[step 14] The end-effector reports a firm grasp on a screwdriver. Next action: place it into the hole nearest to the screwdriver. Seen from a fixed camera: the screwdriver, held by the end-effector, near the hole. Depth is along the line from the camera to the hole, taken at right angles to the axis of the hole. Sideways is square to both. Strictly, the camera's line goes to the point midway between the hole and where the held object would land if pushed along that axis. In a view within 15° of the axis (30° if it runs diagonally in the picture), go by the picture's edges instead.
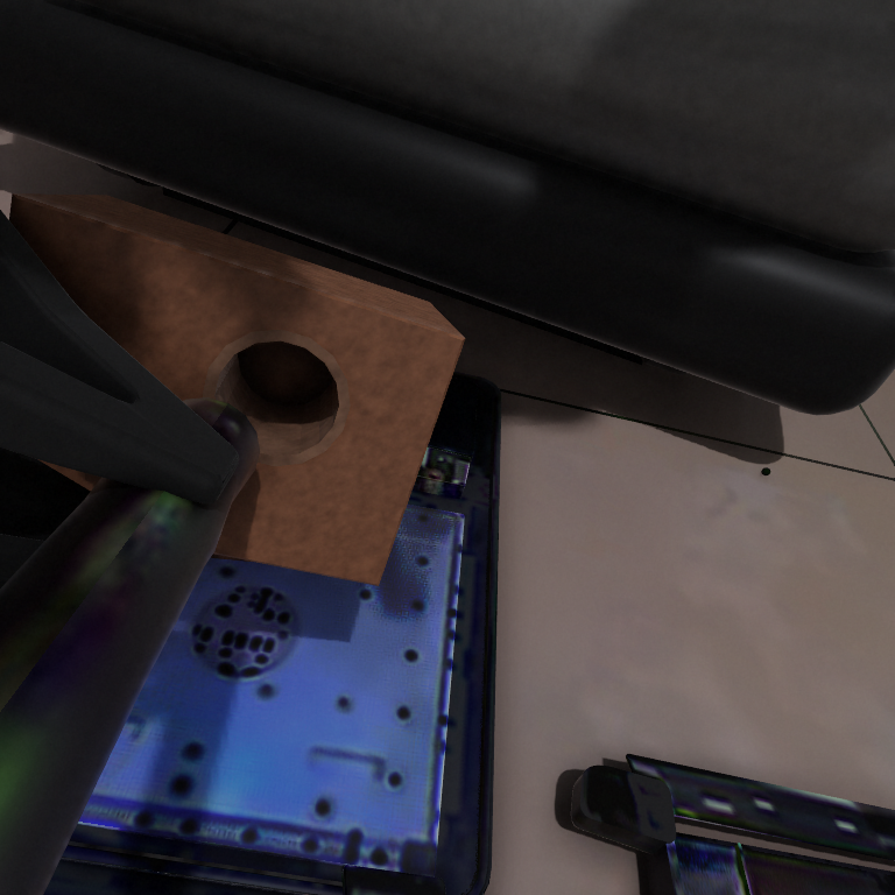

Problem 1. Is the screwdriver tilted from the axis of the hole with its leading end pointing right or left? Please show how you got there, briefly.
Leading end at [208, 445]
50 mm back along its center line: [107, 588]
If it were straight, that would be at [129, 606]
The difference has a component of 27.0 px left
At about 9.85 px/mm, that's 27.0 / 9.85 = 2.7 mm
Its tail end leans asin(2.7 / 50) = 3° that way, so its leading end points right
Answer: right
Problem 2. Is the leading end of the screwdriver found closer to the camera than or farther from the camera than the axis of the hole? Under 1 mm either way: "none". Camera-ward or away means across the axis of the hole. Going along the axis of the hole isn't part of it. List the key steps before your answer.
Leading end at [208, 445], hole at [278, 400]
Gap along the axis ≈ 8.2 mm
Pushed straight in, it lands at [215, 430]
Its miss has a component of 48.8 px farther from the camera
Scale that way ≈ 4.84 px/mm
Offset = 48.8 / 4.84 = 10.1 mm
Answer: farther
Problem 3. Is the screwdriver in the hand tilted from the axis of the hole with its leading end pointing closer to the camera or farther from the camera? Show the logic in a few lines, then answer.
If it were straight, the screwdriver would be seen about 23° from end-on
It's seen about 22° from end-on
Its tail end leans 23 - 22 = 1° closer to the camera, so its leading end points farther from the camera
Answer: farther
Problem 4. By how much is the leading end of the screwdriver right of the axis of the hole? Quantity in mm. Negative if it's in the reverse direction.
-8.9
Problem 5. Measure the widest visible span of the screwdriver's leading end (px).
105 px
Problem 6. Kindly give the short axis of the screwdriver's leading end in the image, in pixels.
92 px
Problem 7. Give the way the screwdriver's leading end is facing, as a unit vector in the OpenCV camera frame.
[-0.14, -0.31, 0.94]
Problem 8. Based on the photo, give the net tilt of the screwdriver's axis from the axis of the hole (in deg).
4°
